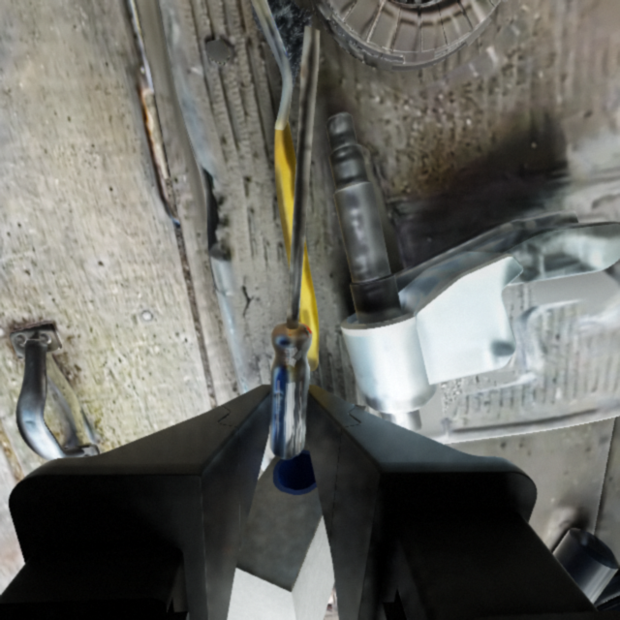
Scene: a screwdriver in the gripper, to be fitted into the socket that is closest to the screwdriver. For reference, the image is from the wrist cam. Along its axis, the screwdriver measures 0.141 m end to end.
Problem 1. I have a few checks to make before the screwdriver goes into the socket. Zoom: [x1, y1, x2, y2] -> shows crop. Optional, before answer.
[180, 320, 390, 530]
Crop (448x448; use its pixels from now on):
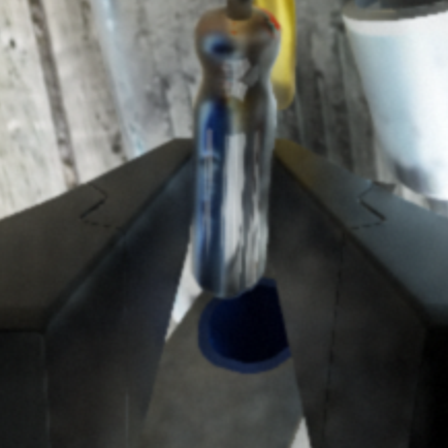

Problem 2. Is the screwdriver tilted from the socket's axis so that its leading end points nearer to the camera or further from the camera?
further

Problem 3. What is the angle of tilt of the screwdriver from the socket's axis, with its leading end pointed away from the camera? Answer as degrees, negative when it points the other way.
+8

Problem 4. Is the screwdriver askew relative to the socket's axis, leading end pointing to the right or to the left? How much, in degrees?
left, 9 degrees

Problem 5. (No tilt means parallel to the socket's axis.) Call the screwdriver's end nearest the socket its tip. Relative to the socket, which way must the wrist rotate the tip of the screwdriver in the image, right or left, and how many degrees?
Right, 9 degrees
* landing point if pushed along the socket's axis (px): [234, 330]
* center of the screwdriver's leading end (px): [226, 277]
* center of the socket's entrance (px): [255, 321]

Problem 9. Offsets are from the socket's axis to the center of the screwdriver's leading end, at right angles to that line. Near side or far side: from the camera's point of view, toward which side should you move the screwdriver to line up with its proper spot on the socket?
Far side
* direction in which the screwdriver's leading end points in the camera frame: [-0.07, 0.94, 0.35]
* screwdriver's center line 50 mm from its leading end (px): [238, 51]
